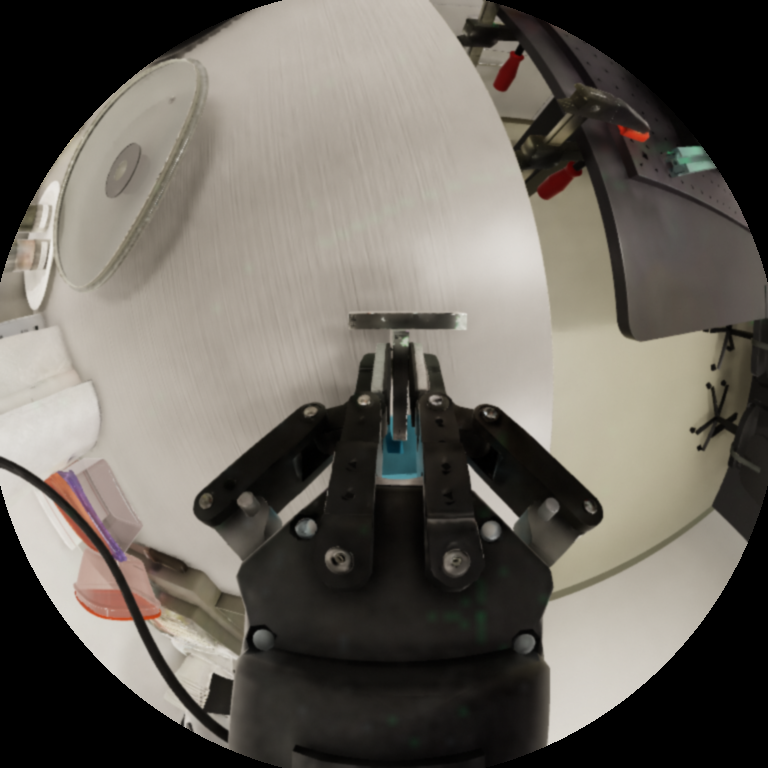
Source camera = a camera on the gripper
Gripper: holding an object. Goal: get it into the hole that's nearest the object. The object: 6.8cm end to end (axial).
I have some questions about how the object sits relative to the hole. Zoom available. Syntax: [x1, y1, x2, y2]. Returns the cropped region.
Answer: [320, 340, 470, 490]
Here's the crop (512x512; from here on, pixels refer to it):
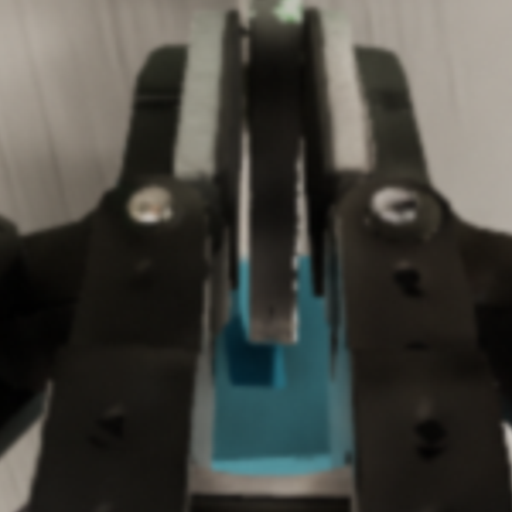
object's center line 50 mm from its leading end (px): (269, 21)
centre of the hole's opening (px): (253, 350)
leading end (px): (267, 325)
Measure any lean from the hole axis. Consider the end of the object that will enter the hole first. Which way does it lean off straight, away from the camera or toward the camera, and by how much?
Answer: Toward the camera, 23°
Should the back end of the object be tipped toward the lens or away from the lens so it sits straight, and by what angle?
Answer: Toward the lens, 23°
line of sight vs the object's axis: 61°
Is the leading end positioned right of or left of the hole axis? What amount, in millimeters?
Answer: right, 2.3 mm
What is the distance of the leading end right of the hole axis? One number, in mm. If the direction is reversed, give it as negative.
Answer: 2.3
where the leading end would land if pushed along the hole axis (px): (266, 352)
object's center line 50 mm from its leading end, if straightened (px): (273, 81)
